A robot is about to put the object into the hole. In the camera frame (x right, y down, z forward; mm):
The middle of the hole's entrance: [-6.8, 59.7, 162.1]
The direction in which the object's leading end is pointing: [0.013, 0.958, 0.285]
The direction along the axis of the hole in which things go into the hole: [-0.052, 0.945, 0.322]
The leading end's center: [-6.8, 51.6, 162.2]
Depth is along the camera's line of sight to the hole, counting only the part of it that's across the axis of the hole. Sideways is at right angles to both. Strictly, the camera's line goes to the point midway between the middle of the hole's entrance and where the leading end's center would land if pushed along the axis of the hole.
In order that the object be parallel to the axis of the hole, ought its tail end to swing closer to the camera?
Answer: Yes

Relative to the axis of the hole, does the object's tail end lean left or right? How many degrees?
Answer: Left, 4°

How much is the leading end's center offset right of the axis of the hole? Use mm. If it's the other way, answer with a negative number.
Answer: -0.4
